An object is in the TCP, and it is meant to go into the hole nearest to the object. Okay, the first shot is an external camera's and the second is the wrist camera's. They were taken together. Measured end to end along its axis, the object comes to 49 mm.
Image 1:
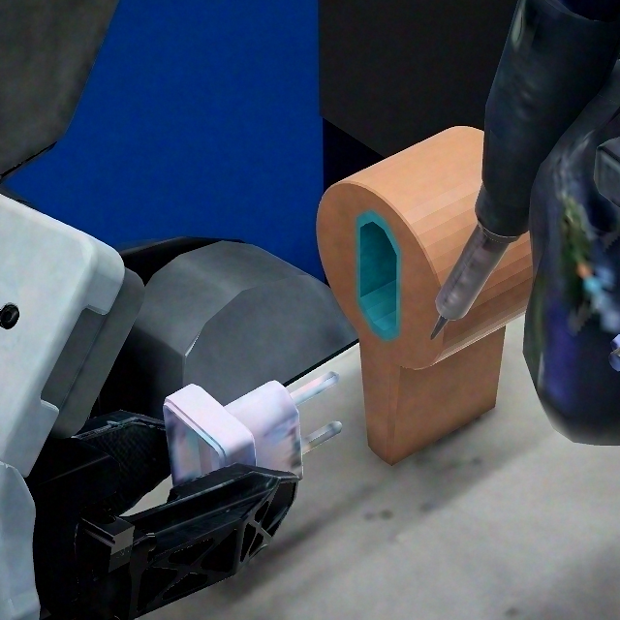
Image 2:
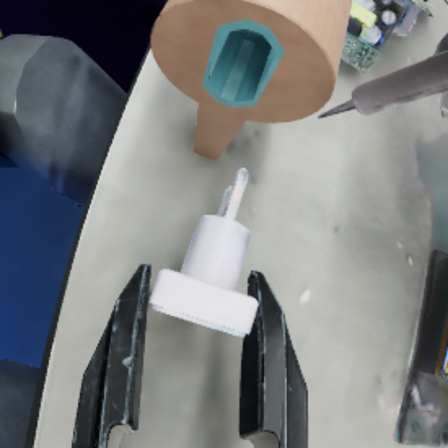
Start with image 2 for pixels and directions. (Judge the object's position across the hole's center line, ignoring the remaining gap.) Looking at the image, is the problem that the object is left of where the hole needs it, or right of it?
It's right of it.
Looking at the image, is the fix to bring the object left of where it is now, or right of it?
The fix is to bring it left.
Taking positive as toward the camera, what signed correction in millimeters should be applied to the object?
+24.3 mm
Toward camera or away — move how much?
24.3 mm toward the camera.
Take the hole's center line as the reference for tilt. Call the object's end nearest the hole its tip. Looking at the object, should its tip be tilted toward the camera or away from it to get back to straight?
away
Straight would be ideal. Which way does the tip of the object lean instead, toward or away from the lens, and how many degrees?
Toward the lens, 1.7°
